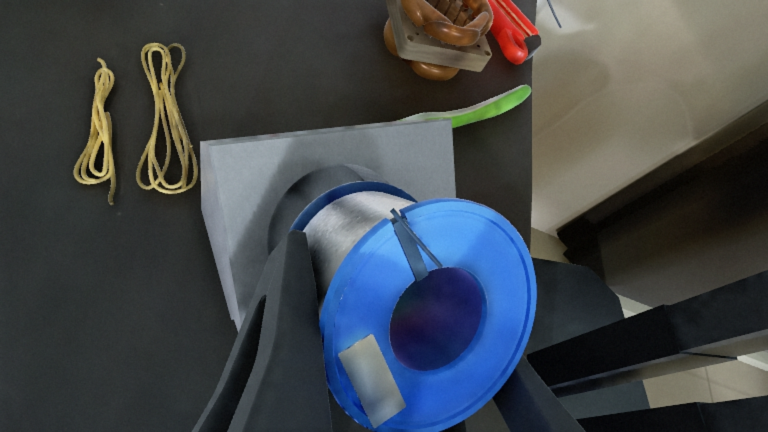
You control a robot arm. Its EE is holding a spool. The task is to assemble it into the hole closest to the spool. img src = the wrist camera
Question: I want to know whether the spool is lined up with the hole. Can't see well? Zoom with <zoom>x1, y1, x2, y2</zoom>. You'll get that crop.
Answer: <zoom>200, 60, 530, 390</zoom>
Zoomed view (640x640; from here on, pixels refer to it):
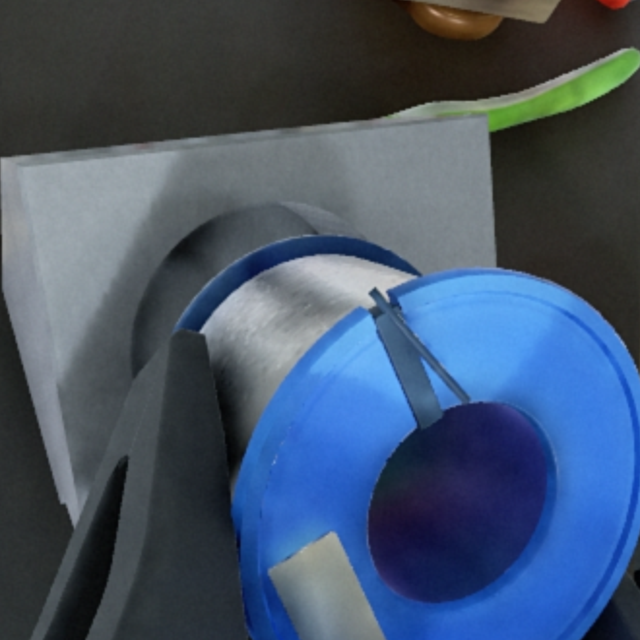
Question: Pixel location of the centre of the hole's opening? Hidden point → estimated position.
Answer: [276, 345]
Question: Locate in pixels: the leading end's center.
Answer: [315, 395]
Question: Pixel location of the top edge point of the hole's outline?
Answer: [273, 201]
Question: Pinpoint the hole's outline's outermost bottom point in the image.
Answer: [278, 480]
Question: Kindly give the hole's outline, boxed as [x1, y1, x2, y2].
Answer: [130, 201, 402, 482]
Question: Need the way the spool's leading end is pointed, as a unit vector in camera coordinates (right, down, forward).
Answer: [-0.42, -0.18, 0.89]
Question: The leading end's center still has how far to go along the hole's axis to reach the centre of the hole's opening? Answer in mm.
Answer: 24.0 mm
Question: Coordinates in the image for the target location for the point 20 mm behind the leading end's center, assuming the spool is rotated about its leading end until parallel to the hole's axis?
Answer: [377, 438]
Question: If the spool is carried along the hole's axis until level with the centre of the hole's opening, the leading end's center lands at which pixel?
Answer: [261, 358]
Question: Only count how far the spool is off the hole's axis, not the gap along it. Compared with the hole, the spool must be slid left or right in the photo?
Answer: Right
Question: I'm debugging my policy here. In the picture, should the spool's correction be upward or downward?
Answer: Upward
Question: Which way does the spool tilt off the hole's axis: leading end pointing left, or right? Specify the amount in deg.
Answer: 0.4° right
